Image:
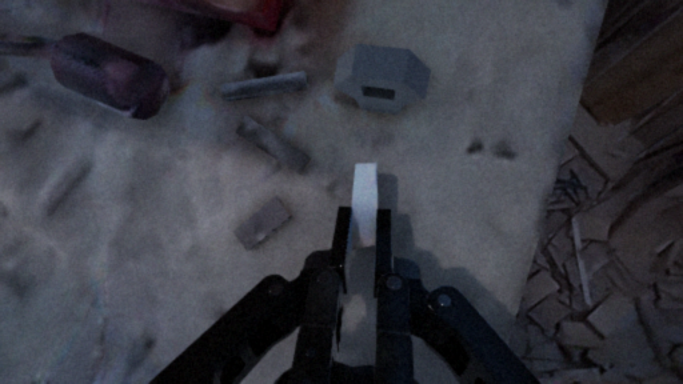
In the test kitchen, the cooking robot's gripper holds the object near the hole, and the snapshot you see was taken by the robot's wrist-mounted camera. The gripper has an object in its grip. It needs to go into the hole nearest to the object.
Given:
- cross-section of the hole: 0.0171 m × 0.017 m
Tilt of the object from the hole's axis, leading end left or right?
Left

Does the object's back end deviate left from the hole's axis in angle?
No

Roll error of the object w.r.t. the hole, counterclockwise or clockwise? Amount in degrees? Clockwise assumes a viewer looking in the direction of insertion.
Clockwise, 3 deg

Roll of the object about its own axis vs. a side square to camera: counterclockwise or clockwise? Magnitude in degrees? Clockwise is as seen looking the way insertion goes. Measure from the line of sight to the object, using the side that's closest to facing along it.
Counterclockwise, 1 deg

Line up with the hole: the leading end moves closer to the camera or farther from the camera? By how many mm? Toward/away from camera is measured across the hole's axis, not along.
Hard to tell from this view: probably between 0.0 mm and 11.0 mm farther. I'd look again from closer, or from another side.

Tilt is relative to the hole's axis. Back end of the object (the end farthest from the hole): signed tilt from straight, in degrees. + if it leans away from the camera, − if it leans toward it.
6°

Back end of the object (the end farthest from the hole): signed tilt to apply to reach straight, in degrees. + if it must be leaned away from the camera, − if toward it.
-6°

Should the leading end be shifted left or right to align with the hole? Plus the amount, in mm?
Left, 0.3 mm
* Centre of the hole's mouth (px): (378, 93)
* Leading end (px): (366, 162)
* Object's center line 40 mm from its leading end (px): (363, 239)
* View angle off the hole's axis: 74 deg
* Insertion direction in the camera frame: [0.17, -0.98, -0.02]
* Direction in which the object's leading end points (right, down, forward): [0.03, -0.99, -0.12]
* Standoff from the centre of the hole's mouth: 35.9 mm
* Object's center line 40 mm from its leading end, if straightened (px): (352, 239)
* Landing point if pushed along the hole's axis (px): (379, 92)
